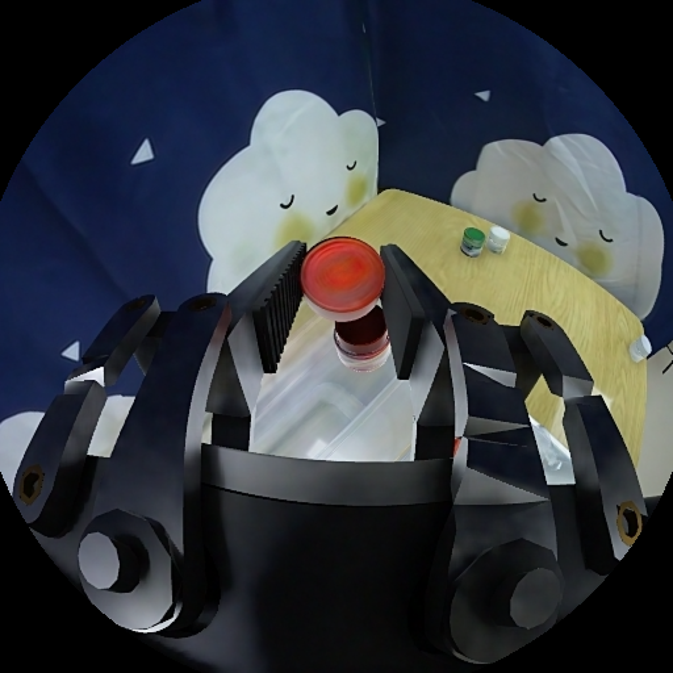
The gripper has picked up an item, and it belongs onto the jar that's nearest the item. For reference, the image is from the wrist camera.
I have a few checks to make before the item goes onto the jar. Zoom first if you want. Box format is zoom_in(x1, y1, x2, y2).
zoom_in(230, 200, 410, 380)
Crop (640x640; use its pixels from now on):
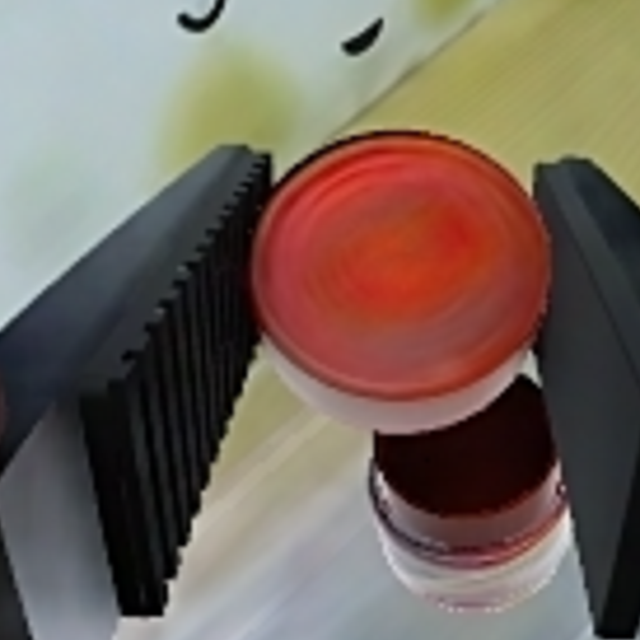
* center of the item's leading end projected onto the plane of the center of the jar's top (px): (423, 439)
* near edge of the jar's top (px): (479, 518)

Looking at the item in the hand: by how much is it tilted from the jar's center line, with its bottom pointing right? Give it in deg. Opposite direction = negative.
-5
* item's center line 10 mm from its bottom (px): (398, 259)

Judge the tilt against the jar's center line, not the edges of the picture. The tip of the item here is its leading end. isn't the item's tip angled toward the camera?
no

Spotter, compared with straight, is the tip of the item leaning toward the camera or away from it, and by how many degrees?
Away from the camera, 18°
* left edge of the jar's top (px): (371, 448)
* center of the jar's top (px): (466, 434)
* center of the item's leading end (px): (397, 298)
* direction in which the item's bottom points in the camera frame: [0.02, 0.22, 0.97]

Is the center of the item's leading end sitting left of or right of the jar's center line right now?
left

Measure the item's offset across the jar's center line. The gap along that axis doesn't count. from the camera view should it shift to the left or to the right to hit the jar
to the right
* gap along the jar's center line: 31.1 mm
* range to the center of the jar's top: 13.0 cm
